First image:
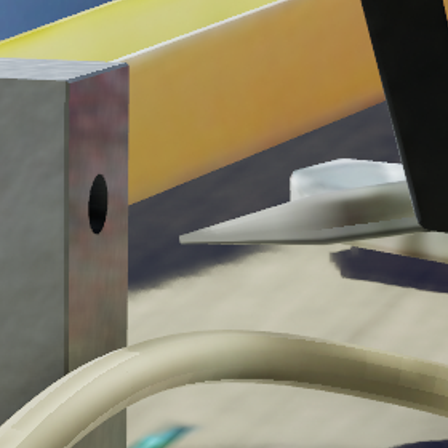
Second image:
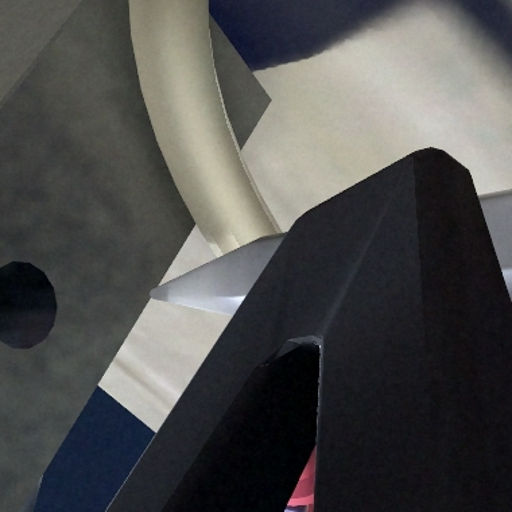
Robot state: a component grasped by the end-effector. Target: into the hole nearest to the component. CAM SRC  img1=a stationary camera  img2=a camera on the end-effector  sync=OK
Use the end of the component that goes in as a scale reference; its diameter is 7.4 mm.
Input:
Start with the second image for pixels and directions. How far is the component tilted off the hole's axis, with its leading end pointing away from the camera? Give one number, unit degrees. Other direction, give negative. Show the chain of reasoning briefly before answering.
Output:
If it were straight, the component would be seen about 43° from end-on
It's seen about 29° from end-on
Its tail end leans 43 - 29 = 14° towards the camera, so its leading end points away from the camera
Final answer: +14
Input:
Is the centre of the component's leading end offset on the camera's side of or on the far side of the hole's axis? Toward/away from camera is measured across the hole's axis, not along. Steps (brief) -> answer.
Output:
The second image: leading end at (154, 293), hole at (21, 305)
The first image: leading end at (179, 239), hole at (98, 204)
Let g be the gap along the axis, d the offset away from the second image's camera, and s the offset downward in the second image
s ≈ 0.3 mm
In the second image it looks 12.3 mm out along the axis: 0.6 g + 0.8 d = 12.3
In the first image it looks 11.6 mm out along the axis: 0.95 g - 0.17 d - 0.26 s = 11.6
Solving: g = 13.3 mm, d = 5.4 mm
Final answer: Far side
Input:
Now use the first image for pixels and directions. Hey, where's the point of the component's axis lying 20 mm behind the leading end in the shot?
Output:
(322, 219)
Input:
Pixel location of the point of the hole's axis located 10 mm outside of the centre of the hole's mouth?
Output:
(165, 208)
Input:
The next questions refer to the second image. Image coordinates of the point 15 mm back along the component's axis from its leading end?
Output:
(238, 283)
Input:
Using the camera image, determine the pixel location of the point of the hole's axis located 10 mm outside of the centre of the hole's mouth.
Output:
(88, 297)
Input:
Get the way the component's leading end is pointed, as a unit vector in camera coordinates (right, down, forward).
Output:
[-0.63, 0.09, 0.77]
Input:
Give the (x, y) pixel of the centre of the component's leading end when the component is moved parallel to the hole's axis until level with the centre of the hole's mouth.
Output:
(64, 303)
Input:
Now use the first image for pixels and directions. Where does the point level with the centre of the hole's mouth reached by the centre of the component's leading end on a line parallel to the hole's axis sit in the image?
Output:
(89, 233)
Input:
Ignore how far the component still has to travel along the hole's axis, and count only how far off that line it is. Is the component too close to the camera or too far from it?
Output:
Too close
